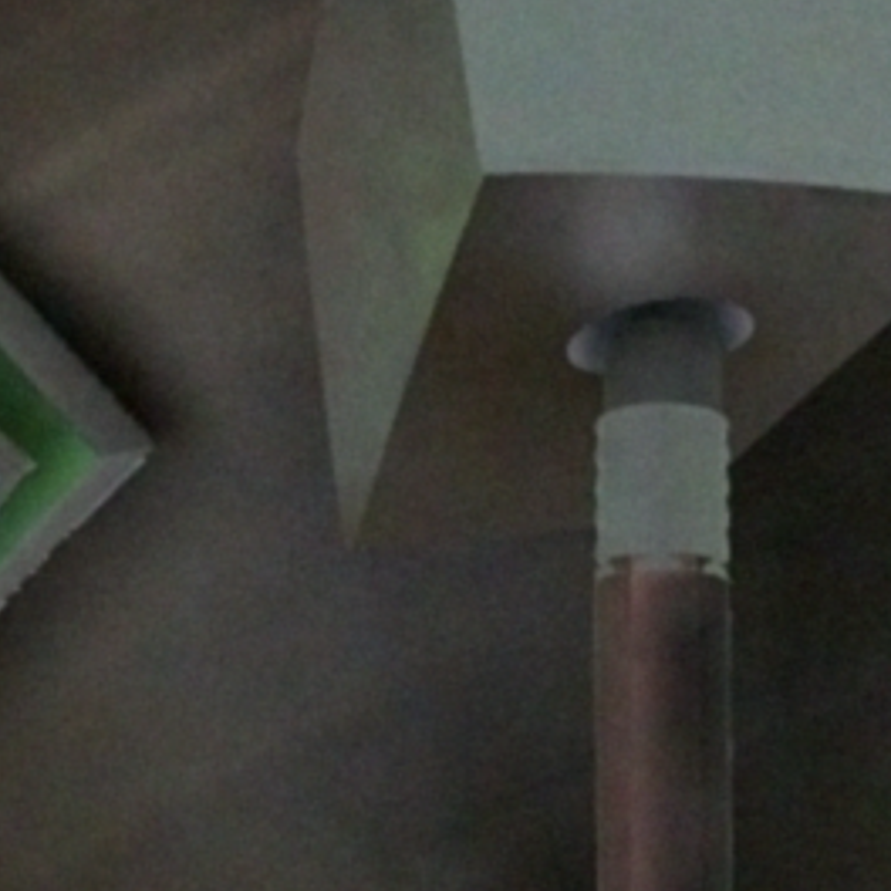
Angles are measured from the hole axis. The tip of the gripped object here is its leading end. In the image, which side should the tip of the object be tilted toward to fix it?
Left
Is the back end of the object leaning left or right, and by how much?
Left, 9°
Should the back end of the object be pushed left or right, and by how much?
Right, 9°
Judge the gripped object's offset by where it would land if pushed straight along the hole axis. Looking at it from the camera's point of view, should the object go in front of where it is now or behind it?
behind
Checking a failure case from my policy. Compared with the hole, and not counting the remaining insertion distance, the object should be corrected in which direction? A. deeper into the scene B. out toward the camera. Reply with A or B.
A
